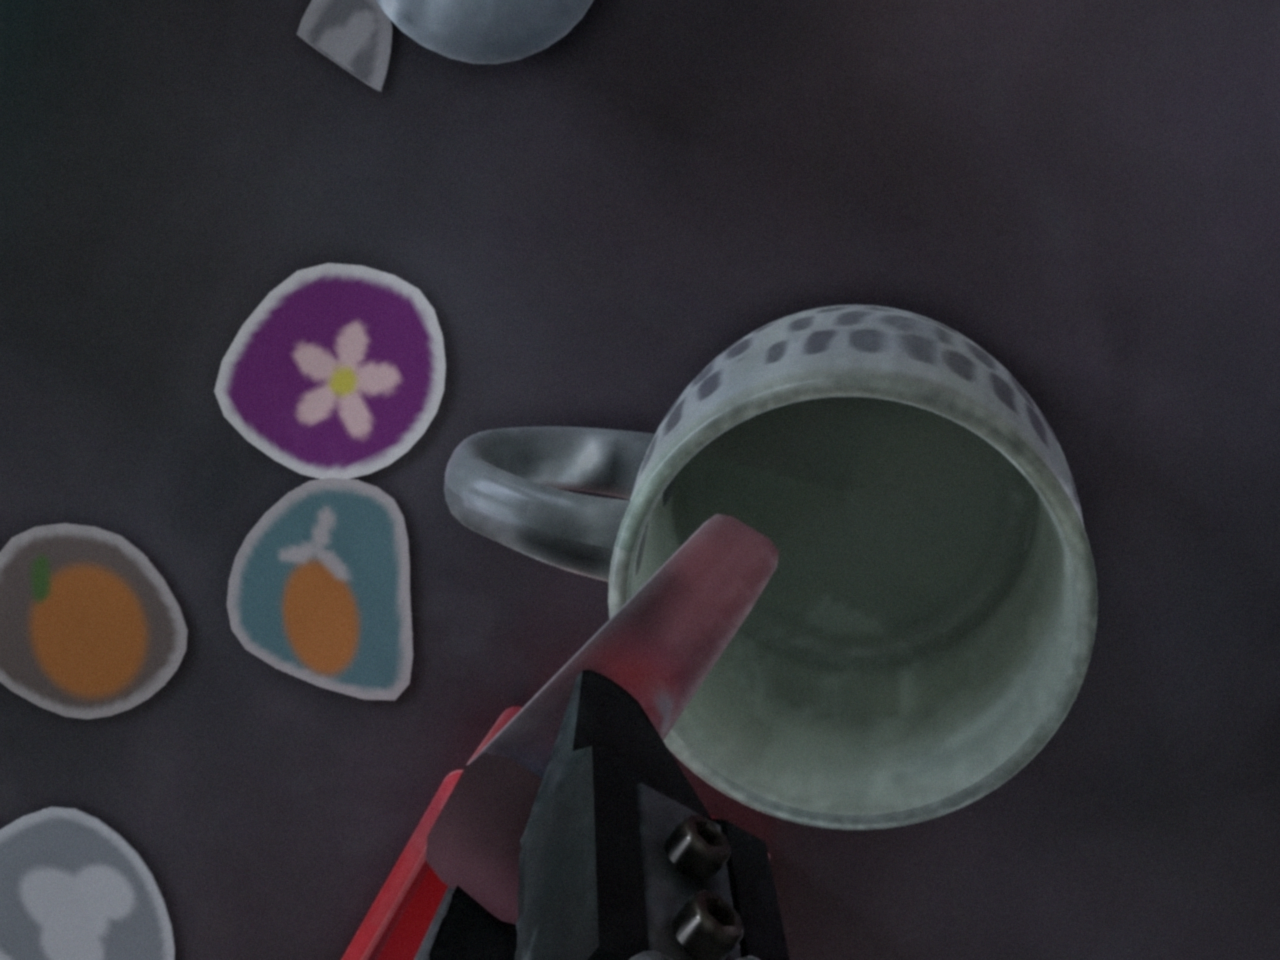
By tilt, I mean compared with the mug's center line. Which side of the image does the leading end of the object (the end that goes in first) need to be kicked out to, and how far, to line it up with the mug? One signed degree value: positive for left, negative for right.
7°
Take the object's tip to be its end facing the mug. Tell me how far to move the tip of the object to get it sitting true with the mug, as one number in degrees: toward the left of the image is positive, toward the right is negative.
7°
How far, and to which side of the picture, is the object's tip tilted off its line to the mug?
7° to the right
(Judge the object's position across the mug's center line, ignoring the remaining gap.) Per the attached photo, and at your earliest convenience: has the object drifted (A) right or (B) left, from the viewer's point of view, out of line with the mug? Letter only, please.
B
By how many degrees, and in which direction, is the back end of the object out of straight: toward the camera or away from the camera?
3°, toward the camera
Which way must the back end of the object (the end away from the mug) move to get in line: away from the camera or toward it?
Away from the camera
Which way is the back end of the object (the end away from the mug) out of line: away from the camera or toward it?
Toward it
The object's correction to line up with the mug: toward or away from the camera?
Away
